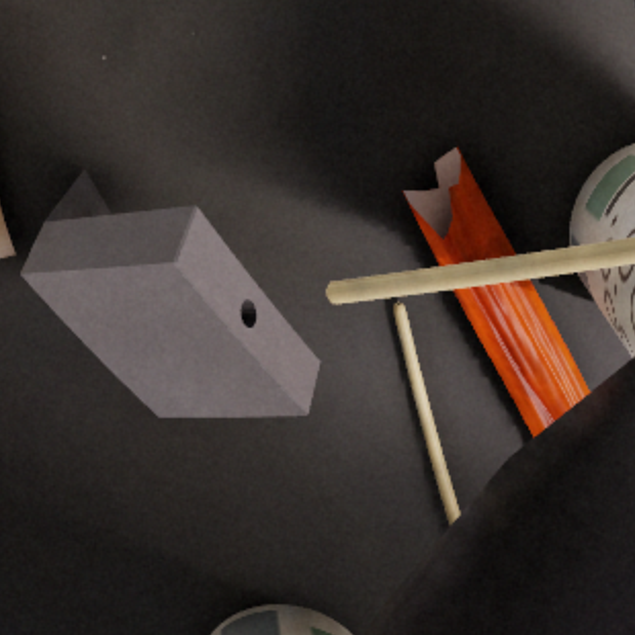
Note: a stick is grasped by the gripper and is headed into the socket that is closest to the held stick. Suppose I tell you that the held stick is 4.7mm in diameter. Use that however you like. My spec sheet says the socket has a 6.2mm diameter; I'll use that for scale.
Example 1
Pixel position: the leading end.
(332,293)
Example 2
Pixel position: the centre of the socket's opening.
(248,313)
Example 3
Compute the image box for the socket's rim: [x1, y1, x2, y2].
[240, 299, 256, 328]
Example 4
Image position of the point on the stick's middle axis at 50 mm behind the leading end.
(529,266)
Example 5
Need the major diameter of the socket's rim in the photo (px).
29 px
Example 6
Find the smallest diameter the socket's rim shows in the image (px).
16 px
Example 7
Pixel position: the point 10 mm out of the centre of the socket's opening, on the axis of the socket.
(285,311)
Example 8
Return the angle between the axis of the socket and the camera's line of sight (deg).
55°
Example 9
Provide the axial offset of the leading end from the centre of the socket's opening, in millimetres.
21.5 mm
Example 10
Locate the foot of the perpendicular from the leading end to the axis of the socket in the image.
(329,308)
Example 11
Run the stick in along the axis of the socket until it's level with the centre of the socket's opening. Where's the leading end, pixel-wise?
(251,299)
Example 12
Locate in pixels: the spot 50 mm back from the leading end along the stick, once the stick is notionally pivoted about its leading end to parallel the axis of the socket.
(549,272)
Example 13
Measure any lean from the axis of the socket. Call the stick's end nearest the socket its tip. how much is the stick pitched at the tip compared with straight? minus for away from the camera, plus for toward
-10°
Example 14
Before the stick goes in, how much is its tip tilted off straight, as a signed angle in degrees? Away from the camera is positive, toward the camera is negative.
+10°
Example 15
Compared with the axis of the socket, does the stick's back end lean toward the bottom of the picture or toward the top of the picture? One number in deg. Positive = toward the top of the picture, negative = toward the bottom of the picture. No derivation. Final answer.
2
